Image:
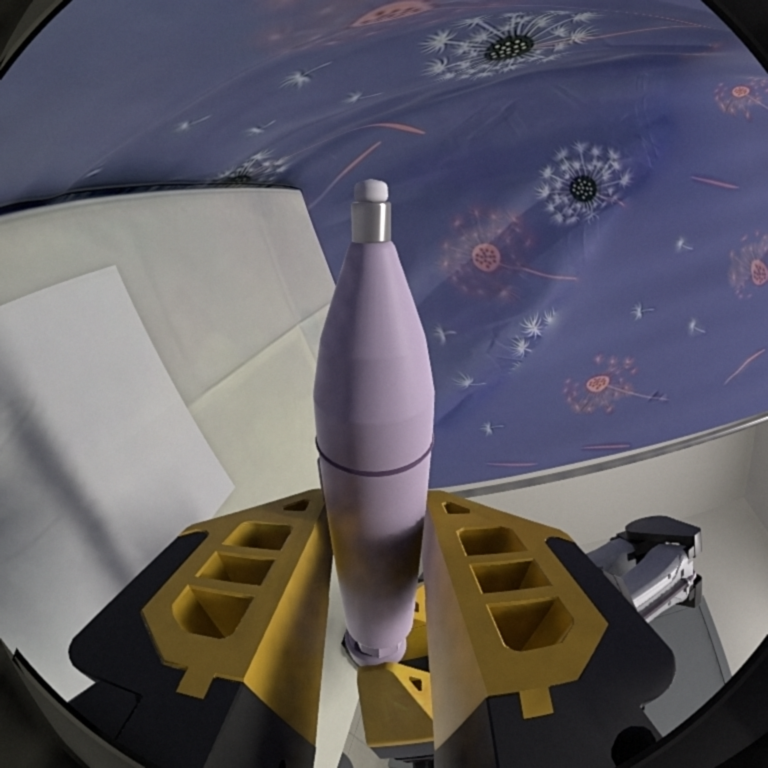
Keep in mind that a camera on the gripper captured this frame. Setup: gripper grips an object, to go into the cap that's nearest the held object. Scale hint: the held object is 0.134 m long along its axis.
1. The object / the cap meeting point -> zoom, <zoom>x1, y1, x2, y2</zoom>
<zoom>290, 510, 440, 660</zoom>
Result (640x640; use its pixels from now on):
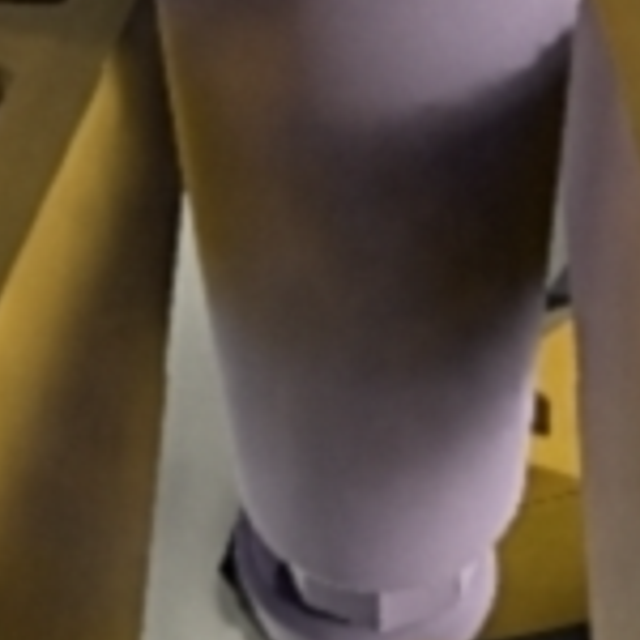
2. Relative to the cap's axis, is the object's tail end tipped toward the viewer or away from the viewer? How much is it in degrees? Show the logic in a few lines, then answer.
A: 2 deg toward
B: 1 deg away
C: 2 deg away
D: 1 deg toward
If it were straight, the object would be seen about 26° from end-on
It's seen about 24° from end-on
Its tail end leans 26 - 24 = 2° toward the viewer, so its leading end points away from the viewer
Answer: A
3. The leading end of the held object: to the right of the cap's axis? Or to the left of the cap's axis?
Right
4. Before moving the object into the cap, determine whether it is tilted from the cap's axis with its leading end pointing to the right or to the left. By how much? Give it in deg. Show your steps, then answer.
Leading end at (383, 542)
50 mm back along its center line: (373, 211)
If it were straight, that would be at (288, 197)
The difference has a component of 78.0 px to the right
At about 16.74 px/mm, that's 78.0 / 16.74 = 4.7 mm
Its tail end leans asin(4.7 / 50) = 5° that way, so its leading end points to the left
Answer: Left, 5 deg
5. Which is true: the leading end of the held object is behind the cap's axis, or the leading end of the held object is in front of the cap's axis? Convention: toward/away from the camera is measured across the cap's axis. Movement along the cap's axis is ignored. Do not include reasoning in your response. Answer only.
In front
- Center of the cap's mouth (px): (358, 528)
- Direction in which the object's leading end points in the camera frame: [0.00, 0.88, 0.48]
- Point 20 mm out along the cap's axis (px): (325, 418)
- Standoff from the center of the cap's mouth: 1.8 mm
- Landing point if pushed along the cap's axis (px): (385, 550)
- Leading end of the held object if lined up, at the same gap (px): (356, 519)
